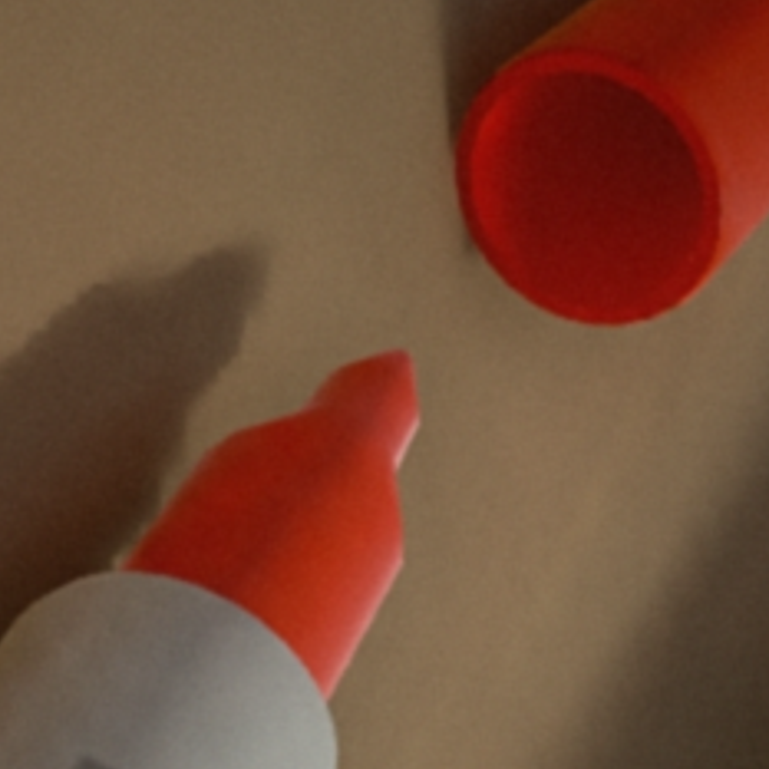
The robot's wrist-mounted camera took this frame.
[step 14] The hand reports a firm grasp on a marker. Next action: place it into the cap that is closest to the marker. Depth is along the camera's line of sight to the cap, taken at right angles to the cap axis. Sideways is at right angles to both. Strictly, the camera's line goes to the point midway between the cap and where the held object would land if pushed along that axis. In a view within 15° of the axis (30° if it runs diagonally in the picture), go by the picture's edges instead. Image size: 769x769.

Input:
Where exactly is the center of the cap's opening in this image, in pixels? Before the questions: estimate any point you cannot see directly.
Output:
[585, 192]
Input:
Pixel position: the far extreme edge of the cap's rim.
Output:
[506, 263]
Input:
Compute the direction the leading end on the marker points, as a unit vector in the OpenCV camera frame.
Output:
[0.37, -0.59, 0.72]
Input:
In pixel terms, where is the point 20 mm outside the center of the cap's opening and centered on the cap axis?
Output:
[353, 401]
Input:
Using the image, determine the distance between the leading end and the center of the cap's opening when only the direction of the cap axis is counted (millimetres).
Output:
16.0 mm
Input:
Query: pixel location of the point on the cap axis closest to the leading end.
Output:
[405, 354]
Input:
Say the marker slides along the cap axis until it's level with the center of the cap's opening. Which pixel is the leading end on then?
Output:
[579, 197]
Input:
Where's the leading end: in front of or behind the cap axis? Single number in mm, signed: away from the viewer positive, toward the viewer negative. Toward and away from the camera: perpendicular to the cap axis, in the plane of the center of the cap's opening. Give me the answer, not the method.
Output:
0.4
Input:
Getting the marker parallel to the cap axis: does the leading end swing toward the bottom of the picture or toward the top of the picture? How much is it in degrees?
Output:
Down, 10°
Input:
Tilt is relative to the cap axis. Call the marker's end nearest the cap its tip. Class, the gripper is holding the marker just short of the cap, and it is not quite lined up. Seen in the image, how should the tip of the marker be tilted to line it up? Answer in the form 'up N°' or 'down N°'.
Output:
down 10°
